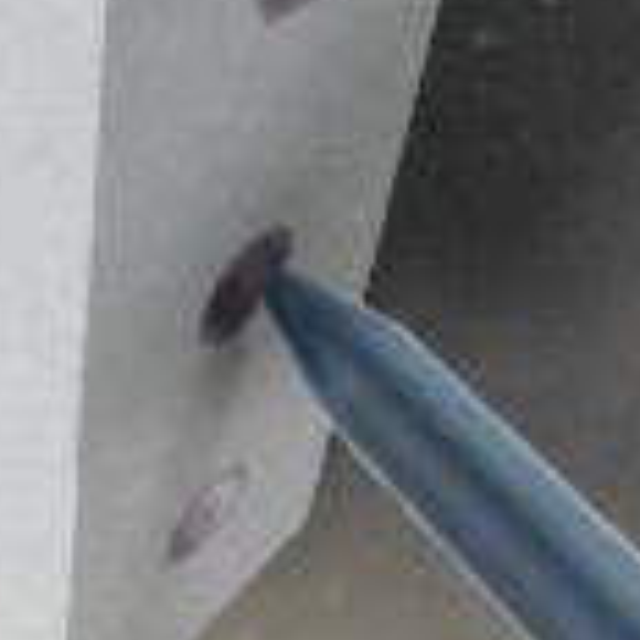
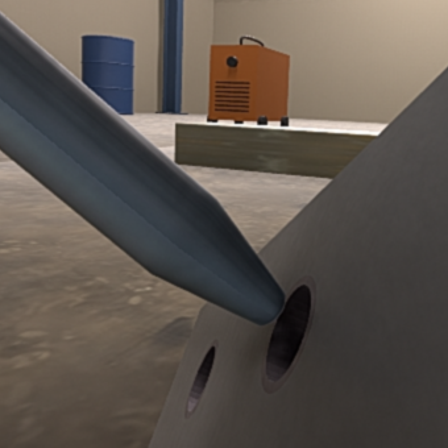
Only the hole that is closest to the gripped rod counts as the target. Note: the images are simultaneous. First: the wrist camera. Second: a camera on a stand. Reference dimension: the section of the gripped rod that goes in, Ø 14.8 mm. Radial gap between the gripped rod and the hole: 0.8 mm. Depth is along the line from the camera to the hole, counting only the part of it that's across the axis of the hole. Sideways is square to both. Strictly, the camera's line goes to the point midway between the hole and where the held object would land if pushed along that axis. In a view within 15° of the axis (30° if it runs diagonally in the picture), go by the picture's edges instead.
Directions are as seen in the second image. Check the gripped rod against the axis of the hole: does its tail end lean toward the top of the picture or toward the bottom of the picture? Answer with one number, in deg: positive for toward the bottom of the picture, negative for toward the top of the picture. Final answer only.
-16

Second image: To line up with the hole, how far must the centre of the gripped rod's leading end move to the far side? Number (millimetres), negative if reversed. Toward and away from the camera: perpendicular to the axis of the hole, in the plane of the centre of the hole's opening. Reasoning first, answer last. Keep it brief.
The second image: leading end at [276, 312], hole at [287, 331]
The first image: leading end at [273, 280], hole at [246, 286]
Let g be the gap along the axis, d the offset away from the second image's camera, and s the offset downward in the second image
s ≈ -2.0 mm
In the second image it looks 2.7 mm out along the axis: 0.95 g + 0.32 d = 2.7
In the first image it looks -2.8 mm across the axis (down is positive): 0.83 d - 0.56 s = -2.8
Solving: g = 4.4 mm, d = -4.7 mm
Answer: 4.7

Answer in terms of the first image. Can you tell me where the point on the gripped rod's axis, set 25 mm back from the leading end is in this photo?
[389, 398]

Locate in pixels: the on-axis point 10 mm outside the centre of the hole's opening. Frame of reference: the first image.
[300, 327]

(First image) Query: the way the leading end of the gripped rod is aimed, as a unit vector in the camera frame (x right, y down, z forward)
[-0.61, -0.46, 0.64]

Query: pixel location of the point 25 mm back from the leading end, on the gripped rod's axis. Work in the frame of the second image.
[155, 210]

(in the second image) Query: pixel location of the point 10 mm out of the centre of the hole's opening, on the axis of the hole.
[234, 309]

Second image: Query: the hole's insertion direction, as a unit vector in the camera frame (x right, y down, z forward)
[0.88, 0.43, 0.19]

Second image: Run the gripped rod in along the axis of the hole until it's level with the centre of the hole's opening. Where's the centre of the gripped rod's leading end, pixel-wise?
[300, 322]

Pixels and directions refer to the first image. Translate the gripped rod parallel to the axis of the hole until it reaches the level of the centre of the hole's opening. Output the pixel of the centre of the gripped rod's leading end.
[249, 262]
